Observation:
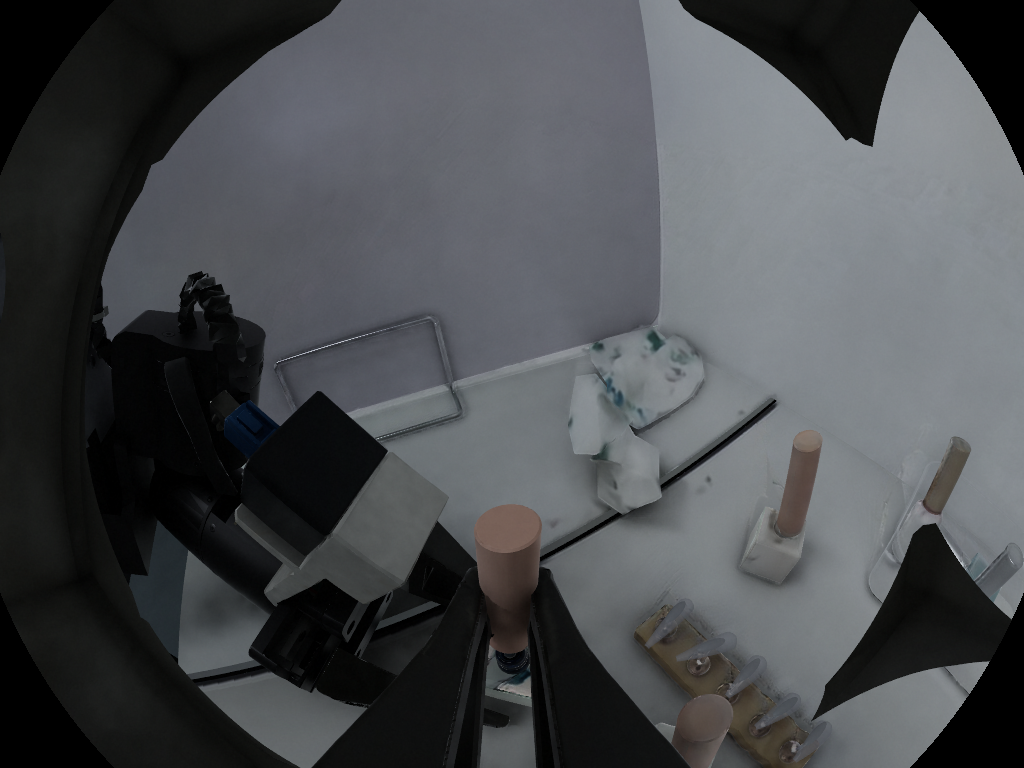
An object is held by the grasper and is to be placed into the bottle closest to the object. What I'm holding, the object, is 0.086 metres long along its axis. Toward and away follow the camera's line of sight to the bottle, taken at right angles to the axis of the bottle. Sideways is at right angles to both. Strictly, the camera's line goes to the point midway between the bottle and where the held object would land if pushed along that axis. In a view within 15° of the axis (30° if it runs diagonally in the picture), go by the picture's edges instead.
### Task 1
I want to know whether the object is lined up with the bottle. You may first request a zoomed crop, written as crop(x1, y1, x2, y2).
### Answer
crop(460, 590, 560, 690)
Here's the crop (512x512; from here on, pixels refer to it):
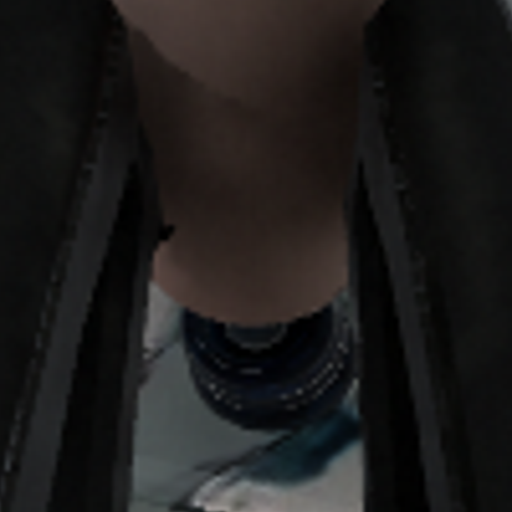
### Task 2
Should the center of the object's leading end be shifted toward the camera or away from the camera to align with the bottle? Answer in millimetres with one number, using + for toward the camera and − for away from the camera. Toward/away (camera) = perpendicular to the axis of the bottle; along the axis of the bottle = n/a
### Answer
-2.0
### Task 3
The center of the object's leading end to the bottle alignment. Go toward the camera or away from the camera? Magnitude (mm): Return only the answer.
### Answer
Away, 2.0 mm
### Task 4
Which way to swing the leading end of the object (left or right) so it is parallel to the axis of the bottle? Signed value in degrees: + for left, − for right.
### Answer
-6
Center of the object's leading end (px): (255, 327)
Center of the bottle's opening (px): (255, 312)
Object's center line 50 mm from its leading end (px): (250, 54)
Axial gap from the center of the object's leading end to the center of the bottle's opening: 2.8 mm
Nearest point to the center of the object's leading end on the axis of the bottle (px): (251, 302)
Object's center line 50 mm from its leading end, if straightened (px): (143, 60)
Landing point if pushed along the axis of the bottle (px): (260, 337)
